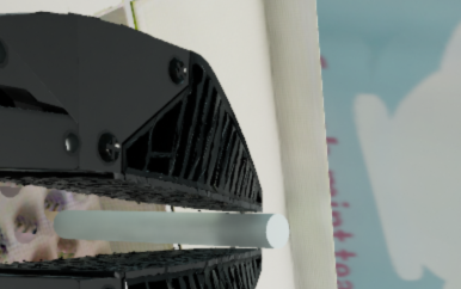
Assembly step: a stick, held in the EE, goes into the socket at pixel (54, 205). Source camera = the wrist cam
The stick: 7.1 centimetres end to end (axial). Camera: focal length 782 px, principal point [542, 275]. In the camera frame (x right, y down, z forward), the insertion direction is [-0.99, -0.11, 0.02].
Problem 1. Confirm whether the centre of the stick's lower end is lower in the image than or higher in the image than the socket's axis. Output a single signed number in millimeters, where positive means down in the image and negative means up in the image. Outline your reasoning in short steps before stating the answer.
Leading end at [65, 224], socket at [54, 205]
Gap along the axis ≈ 3.7 mm
Pushed straight in, it lands at [52, 223]
Its miss has a component of 17.3 px down in the image
Scale that way ≈ 3.65 px/mm
Offset = 17.3 / 3.65 = 4.7 mm
So: 4.7

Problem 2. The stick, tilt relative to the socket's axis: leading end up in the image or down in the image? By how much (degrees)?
3 degrees down

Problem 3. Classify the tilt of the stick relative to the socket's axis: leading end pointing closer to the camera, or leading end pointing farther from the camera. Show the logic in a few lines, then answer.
If it were straight, the stick would be seen about 57° from end-on
It's seen about 39° from end-on
Its tail end leans 57 - 39 = 18° closer to the camera, so its leading end points farther from the camera
So: Farther
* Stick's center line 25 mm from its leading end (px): [134, 226]
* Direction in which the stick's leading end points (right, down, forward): [-0.94, -0.05, 0.34]
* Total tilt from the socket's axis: 19 degrees
